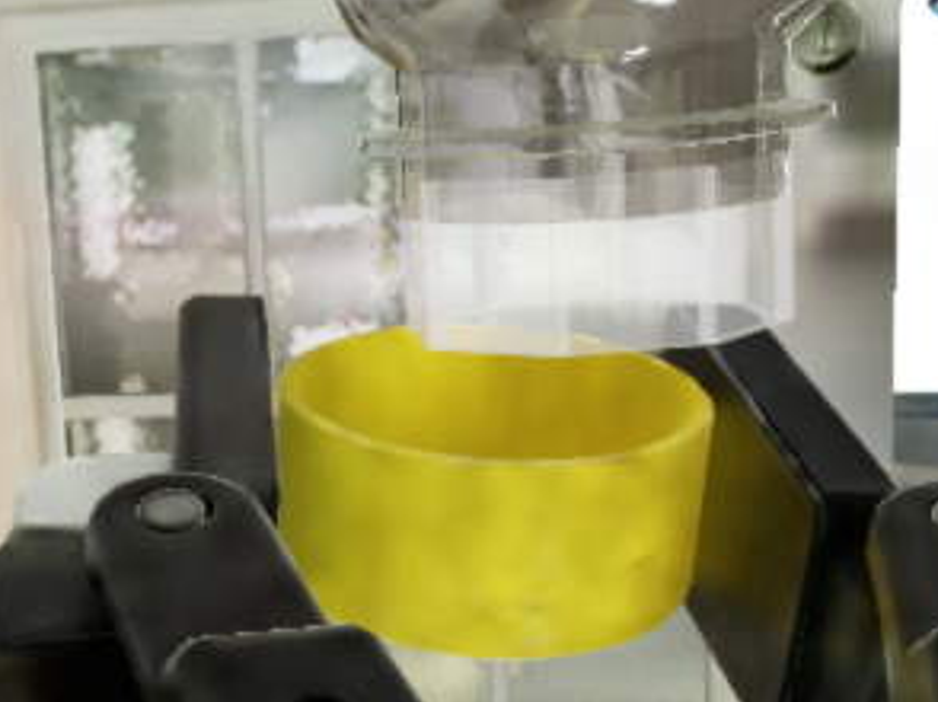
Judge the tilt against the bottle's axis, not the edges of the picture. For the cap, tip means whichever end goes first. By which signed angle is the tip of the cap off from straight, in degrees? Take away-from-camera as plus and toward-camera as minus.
-8.7°
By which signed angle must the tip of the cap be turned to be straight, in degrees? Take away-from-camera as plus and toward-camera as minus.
+8.7°
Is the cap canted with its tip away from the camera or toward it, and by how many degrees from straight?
Tip toward the camera, 8.7°
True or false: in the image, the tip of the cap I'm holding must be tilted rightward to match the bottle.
False
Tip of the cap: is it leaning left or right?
Right.
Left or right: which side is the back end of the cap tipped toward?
Left
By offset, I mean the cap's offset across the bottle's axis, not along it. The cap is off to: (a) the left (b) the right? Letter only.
a
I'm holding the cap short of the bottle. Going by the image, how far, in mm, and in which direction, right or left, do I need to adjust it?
7.9 mm, right
